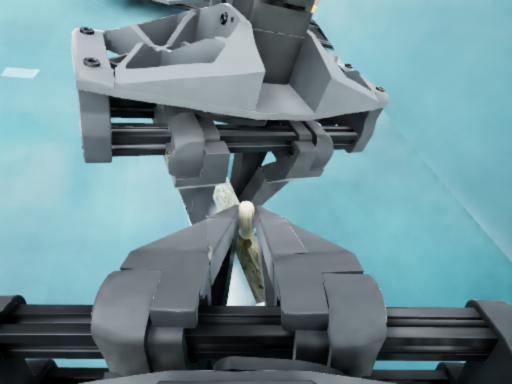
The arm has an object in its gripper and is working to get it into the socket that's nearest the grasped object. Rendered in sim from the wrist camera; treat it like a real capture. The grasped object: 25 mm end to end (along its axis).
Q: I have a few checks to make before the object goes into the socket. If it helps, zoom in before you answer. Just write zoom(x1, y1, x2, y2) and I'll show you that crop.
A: zoom(200, 170, 300, 270)
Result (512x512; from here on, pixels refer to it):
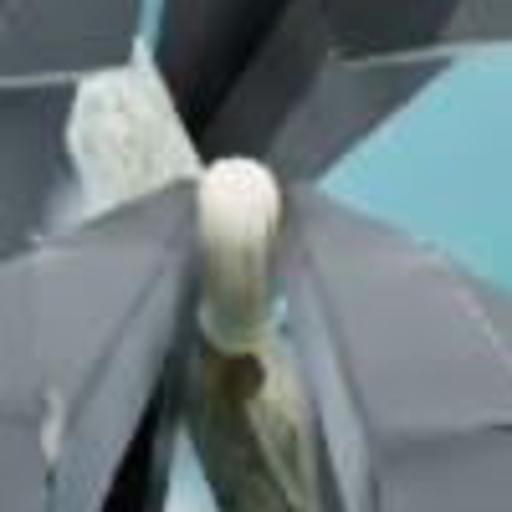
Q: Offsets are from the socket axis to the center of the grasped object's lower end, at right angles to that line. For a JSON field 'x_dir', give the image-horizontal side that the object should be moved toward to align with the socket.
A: right
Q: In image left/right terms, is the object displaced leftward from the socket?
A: Yes
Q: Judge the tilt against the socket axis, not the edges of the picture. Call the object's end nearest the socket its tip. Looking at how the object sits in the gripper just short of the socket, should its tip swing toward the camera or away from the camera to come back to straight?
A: Its tip should swing 7° toward the camera.
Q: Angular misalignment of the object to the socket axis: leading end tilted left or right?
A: Right
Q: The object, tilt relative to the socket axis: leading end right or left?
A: Right
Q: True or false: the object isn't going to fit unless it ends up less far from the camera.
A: True
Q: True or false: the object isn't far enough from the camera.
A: False
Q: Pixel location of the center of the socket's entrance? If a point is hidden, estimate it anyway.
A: (232, 371)
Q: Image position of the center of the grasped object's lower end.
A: (239, 333)
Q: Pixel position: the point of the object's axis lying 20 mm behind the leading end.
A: (238, 210)
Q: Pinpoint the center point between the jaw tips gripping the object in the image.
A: (243, 192)
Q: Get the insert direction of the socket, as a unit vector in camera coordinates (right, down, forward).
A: [-0.29, 0.70, 0.66]
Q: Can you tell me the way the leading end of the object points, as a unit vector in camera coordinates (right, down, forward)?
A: [-0.02, 0.70, 0.71]
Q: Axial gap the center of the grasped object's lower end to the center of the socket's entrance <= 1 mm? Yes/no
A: No
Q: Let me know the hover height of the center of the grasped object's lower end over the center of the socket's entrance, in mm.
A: 4.3 mm
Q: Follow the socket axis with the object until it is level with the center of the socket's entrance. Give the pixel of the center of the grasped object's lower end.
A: (228, 356)
